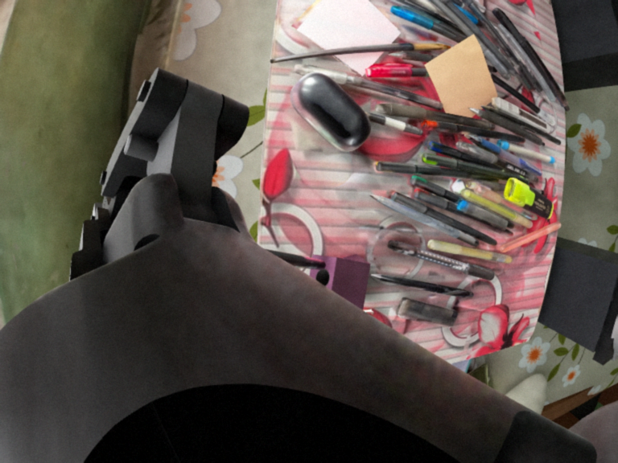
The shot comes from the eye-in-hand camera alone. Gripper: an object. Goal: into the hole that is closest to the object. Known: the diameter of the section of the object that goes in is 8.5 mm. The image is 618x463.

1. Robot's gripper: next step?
Tilt the object's tail end 3° toward the viewer, pivoting on its leading end. Move the object 10 mm toward the bottom of the picture. Then guide it straight in.
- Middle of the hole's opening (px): [322, 278]
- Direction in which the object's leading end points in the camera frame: [0.74, 0.19, 0.64]
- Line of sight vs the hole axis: 43°
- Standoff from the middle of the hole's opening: 1 mm
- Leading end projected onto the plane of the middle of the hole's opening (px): [323, 265]
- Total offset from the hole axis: 10 mm
